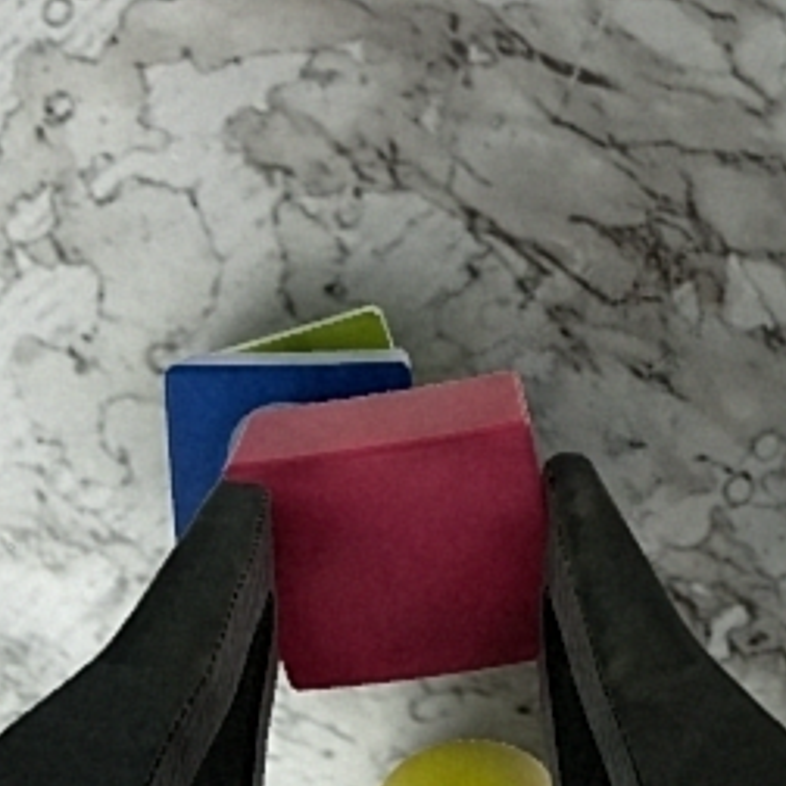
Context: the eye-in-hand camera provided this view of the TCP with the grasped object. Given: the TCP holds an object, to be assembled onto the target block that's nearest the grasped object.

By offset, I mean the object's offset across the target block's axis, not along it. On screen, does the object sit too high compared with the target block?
No
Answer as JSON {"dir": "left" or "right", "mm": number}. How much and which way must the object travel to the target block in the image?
{"dir": "left", "mm": 13.6}
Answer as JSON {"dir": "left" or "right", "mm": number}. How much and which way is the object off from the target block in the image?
{"dir": "right", "mm": 13.6}
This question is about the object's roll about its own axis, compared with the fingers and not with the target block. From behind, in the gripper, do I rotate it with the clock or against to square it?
with
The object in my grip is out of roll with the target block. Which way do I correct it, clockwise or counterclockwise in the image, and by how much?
Clockwise, by 8°.
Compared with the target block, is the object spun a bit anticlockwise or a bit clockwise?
anticlockwise
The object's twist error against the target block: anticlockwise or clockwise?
The twist error is anticlockwise.
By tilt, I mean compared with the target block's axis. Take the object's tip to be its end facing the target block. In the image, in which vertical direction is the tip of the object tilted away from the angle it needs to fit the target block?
Up
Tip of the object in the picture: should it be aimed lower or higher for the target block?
lower
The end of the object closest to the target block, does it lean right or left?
It leans right.
